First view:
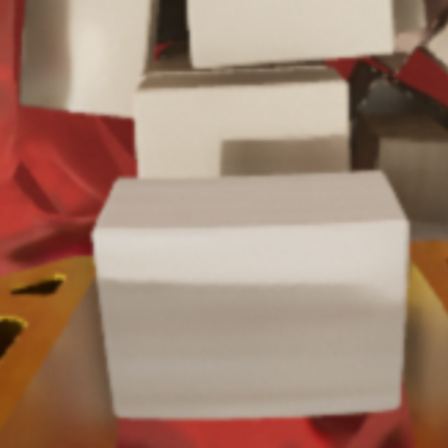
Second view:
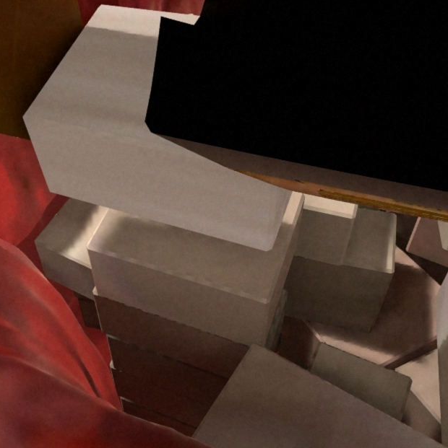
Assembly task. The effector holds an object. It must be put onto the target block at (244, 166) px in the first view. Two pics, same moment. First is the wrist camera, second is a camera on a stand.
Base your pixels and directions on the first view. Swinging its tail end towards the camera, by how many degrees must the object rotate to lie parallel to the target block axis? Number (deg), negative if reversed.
4

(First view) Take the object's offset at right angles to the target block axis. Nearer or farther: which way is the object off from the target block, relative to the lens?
Farther

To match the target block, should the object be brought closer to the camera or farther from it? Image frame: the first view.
Closer

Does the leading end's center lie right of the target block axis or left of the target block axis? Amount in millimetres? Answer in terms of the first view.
right, 0.6 mm

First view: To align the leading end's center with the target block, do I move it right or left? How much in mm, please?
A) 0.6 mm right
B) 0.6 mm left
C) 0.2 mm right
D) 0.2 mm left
B

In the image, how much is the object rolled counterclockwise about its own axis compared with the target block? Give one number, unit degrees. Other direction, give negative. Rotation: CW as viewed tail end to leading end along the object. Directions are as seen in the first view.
-1

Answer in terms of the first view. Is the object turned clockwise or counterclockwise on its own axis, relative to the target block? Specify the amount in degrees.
clockwise, 1 degree
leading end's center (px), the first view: (252, 265)
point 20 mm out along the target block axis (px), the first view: (245, 203)
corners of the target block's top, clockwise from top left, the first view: (130, 89), (349, 80), (353, 236), (142, 246)
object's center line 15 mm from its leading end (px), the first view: (254, 321)
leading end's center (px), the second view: (181, 156)
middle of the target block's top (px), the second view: (195, 219)
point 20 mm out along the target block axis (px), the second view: (194, 145)
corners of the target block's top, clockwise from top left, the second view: (136, 153), (307, 191), (269, 304), (83, 246)
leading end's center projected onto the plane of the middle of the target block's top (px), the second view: (185, 249)
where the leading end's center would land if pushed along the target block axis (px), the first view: (249, 209)

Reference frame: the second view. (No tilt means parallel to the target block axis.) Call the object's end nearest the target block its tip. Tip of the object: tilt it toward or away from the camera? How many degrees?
Toward, 4°

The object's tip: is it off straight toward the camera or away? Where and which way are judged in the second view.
Away, by 4°.
